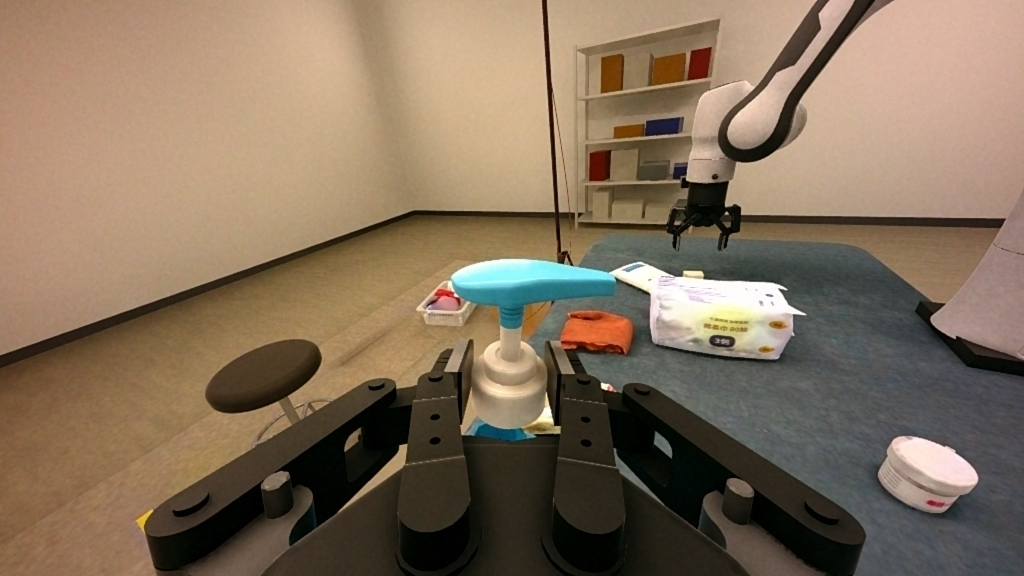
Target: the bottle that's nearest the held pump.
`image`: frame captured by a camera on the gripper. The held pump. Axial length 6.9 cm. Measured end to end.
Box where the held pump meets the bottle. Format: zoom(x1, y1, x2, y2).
zoom(350, 190, 710, 550)
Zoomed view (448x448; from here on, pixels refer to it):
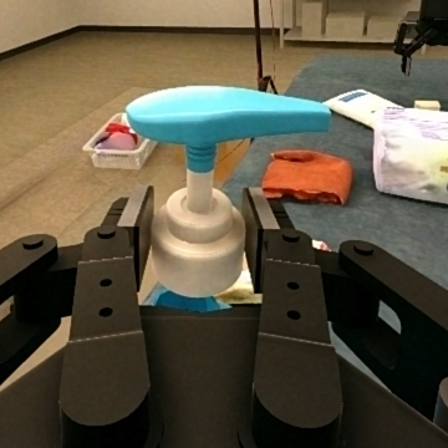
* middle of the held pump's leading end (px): [197, 259]
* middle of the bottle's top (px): [183, 310]
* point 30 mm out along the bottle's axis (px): [173, 255]

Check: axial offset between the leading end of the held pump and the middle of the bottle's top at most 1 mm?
no
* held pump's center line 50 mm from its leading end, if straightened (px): [182, 148]
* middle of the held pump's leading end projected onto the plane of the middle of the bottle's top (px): [203, 300]
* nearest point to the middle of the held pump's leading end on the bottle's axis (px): [176, 269]

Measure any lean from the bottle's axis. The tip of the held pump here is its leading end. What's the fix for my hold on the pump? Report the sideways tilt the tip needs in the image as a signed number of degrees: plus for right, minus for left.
7°

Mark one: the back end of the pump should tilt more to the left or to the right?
left

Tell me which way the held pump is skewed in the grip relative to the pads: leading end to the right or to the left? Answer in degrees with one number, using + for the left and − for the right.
0

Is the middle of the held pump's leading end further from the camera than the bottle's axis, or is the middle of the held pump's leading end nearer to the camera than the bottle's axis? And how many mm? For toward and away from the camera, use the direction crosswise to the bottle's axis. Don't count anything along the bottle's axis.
further, 3.0 mm

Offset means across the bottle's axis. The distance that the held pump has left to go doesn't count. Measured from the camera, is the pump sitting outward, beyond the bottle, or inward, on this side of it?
Outward

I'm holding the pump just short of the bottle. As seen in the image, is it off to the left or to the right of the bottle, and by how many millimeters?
To the right, 8.6 mm
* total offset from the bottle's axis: 9.2 mm
